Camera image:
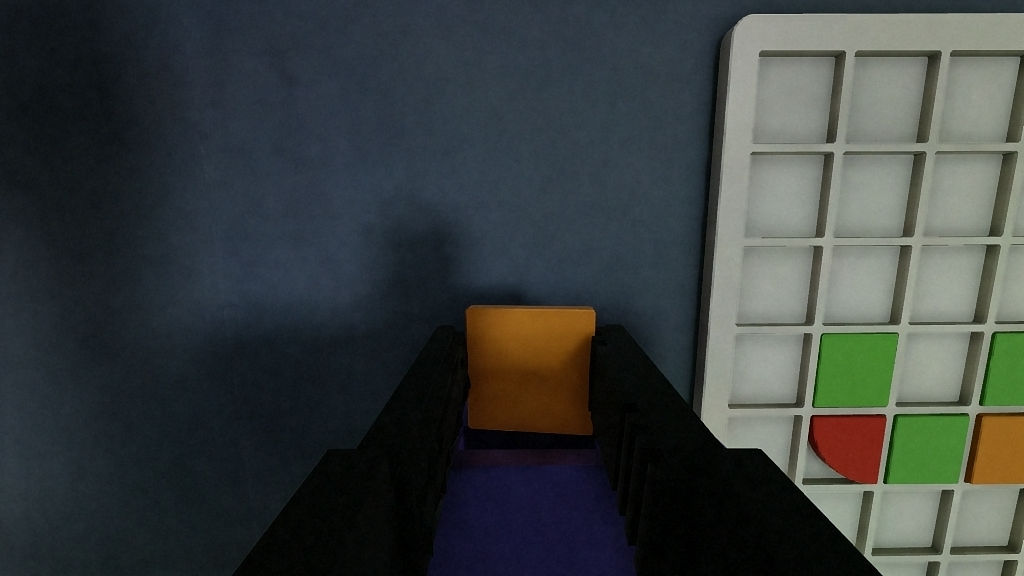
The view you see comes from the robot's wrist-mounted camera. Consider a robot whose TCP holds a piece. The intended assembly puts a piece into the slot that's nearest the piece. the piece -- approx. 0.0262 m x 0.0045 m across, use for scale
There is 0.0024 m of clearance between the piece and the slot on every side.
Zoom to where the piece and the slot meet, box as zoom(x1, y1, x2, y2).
zoom(410, 260, 670, 520)
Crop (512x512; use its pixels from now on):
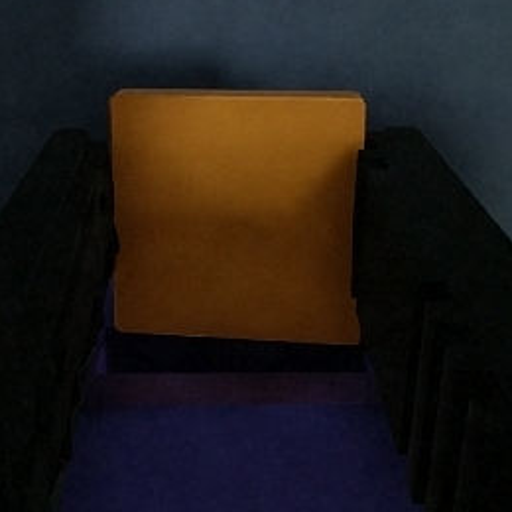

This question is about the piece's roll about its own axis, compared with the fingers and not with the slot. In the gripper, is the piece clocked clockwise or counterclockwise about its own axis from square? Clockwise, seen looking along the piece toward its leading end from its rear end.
Clockwise

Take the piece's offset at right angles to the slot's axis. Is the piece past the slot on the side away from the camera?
No

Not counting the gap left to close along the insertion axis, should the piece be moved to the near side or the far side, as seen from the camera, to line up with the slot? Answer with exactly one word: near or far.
far

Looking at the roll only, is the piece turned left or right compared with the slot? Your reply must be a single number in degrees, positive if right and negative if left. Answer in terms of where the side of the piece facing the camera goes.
-6.9

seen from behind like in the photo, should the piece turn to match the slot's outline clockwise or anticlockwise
anticlockwise
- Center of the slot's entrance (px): [238, 348]
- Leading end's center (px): [236, 329]
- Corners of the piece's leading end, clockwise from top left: [123, 312], [356, 325], [360, 347], [114, 333]
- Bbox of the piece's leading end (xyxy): [114, 312, 360, 347]
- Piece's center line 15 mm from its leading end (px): [235, 196]
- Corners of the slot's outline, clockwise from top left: [106, 326], [365, 325], [387, 372], [94, 373]
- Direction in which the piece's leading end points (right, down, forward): [0.01, 0.99, 0.12]
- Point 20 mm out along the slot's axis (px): [238, 176]
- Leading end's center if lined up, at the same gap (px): [238, 320]
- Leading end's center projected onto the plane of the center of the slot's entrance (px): [236, 357]
